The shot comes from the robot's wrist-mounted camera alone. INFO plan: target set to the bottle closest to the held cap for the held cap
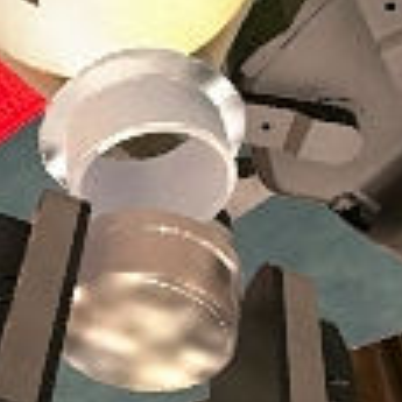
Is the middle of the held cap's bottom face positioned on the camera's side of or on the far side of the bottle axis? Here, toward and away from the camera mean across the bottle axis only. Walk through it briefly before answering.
Leading end at (149, 273), bottle at (154, 188)
Gap along the axis ≈ 5.4 mm
Pushed straight on, it lands at (145, 246)
Its miss has a component of 55.7 px away from the camera
Scale that way ≈ 4.44 px/mm
Offset = 55.7 / 4.44 = 12.5 mm
Final answer: far side
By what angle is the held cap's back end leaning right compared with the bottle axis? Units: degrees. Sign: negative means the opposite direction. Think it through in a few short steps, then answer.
Leading end at (149, 273)
10 mm back along its center line: (143, 326)
If it were straight, that would be at (159, 327)
The difference has a component of 15.2 px left
At about 6.98 px/mm, that's 15.2 / 6.98 = 2.2 mm
Its back end leans asin(2.2 / 10) = 13° that way, so its leading end points right
Final answer: -13
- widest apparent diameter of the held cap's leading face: 185 px
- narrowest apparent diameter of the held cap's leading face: 122 px
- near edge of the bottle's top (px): (143, 125)
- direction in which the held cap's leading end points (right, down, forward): [0.09, -0.67, 0.74]
